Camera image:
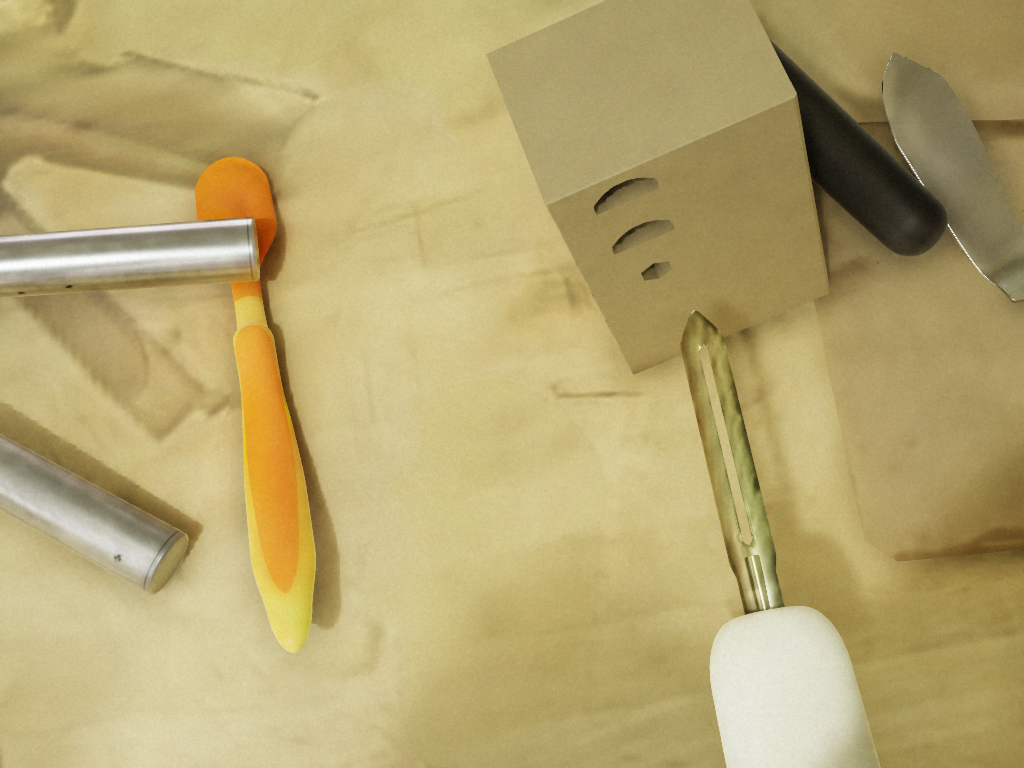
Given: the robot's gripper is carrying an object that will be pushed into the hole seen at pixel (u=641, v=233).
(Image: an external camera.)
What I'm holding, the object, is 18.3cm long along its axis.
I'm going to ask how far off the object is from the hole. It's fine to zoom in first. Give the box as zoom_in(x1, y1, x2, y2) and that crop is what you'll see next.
zoom_in(410, 60, 830, 480)
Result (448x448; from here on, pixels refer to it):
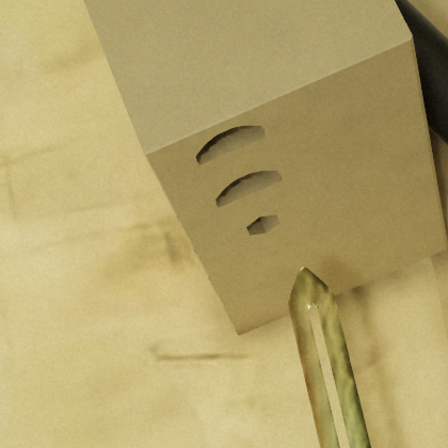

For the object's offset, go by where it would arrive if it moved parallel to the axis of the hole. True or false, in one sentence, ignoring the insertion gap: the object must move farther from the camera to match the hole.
True, it must move farther from the camera.

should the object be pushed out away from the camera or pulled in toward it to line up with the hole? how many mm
pushed out away from the camera, 7.1 mm

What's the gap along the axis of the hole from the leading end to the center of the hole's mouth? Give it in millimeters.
27.3 mm

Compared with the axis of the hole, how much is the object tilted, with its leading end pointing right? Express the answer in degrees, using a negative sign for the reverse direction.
9

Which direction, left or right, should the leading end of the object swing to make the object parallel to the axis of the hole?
Left

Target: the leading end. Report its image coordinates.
[303, 267]

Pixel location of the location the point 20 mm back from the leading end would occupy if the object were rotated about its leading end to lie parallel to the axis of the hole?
[338, 349]

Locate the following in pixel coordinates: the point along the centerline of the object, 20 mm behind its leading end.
[323, 355]

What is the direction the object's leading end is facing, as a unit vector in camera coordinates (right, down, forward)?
[-0.16, -0.91, 0.39]

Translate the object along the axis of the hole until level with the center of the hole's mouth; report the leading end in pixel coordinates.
[257, 162]

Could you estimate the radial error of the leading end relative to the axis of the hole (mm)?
8.2 mm
